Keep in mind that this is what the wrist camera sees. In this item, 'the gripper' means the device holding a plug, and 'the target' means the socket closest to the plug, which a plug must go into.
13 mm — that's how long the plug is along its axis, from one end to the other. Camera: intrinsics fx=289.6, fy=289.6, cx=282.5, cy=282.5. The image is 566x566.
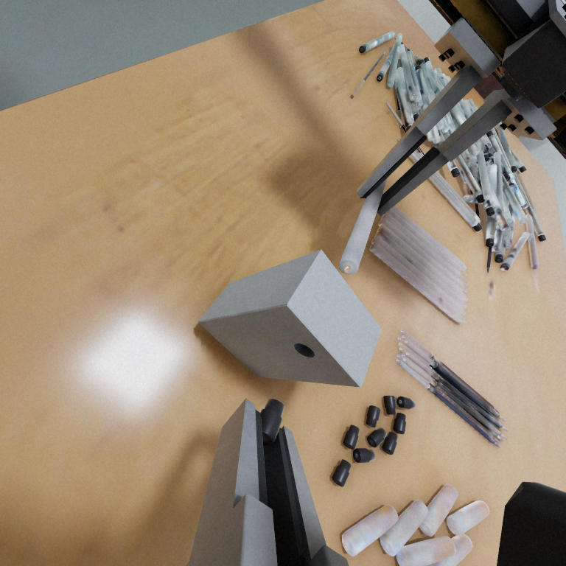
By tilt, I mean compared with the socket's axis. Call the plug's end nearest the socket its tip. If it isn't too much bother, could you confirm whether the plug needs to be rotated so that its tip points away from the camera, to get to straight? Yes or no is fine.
No
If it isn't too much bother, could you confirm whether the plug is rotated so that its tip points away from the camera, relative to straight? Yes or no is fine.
Yes
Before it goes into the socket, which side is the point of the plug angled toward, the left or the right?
It's angled toward the left.
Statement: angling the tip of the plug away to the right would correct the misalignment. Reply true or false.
true
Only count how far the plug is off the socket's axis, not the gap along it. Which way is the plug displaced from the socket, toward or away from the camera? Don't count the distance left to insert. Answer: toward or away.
toward
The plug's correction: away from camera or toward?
Away from the camera.
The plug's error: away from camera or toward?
Toward the camera.
